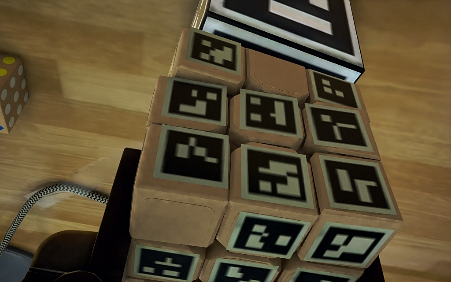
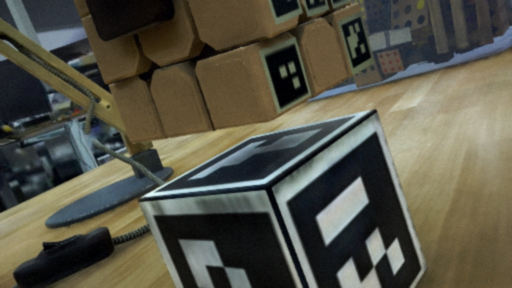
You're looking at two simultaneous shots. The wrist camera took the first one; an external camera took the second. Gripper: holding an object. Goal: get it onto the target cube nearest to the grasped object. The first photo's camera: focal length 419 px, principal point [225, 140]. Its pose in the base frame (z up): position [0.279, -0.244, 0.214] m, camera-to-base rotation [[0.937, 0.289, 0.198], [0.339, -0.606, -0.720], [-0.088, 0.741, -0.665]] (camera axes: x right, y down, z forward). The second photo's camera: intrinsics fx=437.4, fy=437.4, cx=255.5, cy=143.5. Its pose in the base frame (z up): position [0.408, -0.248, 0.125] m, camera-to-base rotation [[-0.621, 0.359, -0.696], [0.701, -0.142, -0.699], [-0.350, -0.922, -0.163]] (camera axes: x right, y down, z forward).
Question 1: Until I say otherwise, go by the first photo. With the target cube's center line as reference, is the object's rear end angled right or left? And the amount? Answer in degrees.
Right, 2 deg
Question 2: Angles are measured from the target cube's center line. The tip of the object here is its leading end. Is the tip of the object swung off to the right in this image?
No.
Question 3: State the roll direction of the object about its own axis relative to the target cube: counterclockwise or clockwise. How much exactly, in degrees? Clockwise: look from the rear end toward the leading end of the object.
Counterclockwise, 1 deg
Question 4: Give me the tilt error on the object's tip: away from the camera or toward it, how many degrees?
Away from the camera, 4°
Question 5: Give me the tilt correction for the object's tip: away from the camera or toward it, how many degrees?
Toward the camera, 4°
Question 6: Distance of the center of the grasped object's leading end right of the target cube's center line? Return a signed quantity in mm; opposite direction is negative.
-3.4
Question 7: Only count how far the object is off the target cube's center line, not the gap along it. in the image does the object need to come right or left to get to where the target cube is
right
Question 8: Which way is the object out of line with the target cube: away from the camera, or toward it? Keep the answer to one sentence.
It is out of line toward the camera.
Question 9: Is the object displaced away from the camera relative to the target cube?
No
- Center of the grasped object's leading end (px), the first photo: [243, 121]
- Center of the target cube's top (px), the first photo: [254, 102]
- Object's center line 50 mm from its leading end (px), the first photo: [238, 253]
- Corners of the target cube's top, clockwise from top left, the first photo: [205, 10], [367, 70], [290, 166], [162, 127]
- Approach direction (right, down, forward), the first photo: [0.09, -0.74, 0.67]
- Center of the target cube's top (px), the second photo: [256, 153]
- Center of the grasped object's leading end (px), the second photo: [255, 104]
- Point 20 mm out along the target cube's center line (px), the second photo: [233, 92]
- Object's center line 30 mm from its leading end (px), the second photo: [224, 6]
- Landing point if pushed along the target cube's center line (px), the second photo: [270, 147]
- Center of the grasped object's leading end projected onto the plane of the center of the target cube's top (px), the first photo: [246, 93]
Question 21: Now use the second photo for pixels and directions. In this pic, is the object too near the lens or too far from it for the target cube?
Too far
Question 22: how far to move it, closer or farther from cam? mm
closer, 1.4 mm
